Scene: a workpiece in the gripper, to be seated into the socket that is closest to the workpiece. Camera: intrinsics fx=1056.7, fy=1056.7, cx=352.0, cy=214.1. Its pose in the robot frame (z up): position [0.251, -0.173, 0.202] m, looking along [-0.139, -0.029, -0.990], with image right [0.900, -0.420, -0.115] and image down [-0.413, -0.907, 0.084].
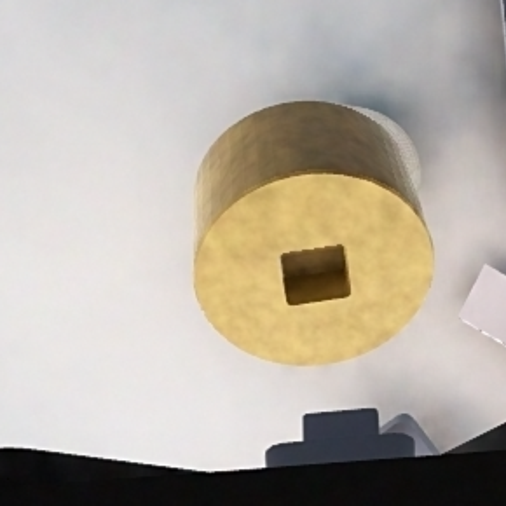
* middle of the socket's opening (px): (315, 275)
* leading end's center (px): (342, 432)
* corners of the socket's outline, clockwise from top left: (278, 253), (345, 243), (351, 296), (286, 306)
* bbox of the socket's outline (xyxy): [278, 243, 351, 306]
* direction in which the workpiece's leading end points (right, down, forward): [-0.05, -0.68, 0.73]
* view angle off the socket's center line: 37°
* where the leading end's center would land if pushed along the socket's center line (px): (314, 256)

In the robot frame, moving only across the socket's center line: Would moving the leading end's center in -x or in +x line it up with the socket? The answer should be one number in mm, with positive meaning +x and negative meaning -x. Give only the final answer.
-1.3

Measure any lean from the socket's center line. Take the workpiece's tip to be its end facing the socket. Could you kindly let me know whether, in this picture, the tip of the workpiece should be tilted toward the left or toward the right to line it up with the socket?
The tip should be tilted toward the left.

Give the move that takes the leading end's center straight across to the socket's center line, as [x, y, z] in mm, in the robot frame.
[-1.3, -2.7, -1.7]

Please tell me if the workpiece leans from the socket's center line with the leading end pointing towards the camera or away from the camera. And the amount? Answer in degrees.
towards, 9°

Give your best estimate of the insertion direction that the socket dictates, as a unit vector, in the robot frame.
[0.00, 0.53, -0.85]

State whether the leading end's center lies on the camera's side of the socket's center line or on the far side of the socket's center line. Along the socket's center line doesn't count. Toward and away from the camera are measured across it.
camera's side

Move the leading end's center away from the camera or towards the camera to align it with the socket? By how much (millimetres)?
away, 3.5 mm
